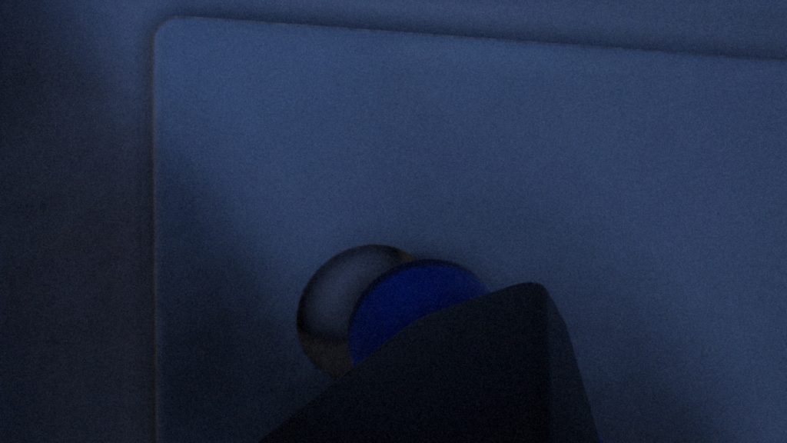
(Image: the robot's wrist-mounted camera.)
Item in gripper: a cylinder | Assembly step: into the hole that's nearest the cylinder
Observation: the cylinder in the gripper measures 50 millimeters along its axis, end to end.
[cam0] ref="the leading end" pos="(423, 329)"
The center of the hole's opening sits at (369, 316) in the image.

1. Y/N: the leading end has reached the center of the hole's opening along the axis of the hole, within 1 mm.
No

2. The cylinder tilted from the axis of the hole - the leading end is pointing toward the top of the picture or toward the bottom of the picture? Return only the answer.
Up

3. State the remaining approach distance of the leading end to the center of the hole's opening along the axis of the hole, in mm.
8.7 mm

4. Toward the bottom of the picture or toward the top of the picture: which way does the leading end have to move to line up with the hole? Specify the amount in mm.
1.3 mm down

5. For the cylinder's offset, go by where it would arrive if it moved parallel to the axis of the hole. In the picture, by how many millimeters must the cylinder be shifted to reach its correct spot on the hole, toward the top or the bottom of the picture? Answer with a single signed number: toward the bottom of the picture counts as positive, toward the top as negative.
+1.3 mm

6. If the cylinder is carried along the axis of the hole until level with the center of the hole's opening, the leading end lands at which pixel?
(398, 302)

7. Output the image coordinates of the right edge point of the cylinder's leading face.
(496, 325)

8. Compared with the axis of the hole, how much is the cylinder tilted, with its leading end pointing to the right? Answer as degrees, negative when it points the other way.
7.2

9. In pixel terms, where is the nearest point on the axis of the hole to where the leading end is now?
(392, 344)

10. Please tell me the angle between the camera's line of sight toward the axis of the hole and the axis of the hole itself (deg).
25.4

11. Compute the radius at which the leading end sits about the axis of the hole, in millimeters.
3.6
